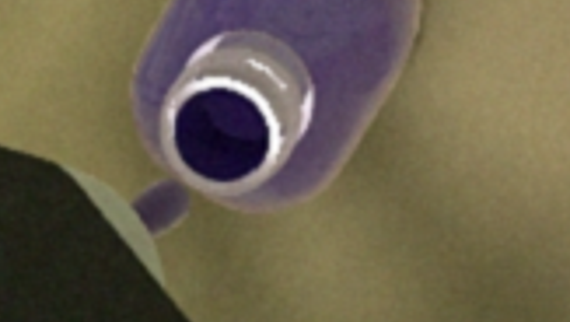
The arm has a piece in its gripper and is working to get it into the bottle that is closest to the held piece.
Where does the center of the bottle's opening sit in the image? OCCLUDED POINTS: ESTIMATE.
(221, 135)
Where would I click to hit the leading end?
(173, 198)
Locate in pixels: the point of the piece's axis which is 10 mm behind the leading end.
(134, 225)
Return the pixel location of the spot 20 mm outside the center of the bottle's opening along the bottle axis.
(171, 211)
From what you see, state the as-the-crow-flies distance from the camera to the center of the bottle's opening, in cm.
15.3 cm
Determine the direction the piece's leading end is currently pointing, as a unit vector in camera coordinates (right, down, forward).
[0.29, -0.07, 0.96]
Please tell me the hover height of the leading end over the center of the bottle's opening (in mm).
14 mm
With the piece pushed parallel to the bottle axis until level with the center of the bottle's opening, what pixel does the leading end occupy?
(207, 146)
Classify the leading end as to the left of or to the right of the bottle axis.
left
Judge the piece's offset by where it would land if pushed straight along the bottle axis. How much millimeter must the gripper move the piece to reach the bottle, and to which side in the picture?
1 mm to the right
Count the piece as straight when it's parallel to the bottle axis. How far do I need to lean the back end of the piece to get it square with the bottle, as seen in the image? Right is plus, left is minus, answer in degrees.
5°
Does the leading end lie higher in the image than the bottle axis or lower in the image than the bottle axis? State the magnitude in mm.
lower, 1 mm
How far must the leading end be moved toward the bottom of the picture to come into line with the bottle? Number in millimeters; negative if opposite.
-1
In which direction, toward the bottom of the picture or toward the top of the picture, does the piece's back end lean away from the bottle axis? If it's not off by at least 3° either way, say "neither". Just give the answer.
up
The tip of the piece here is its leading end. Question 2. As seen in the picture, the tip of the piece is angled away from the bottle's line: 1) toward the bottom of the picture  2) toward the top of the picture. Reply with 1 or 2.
1
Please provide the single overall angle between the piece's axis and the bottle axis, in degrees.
9°
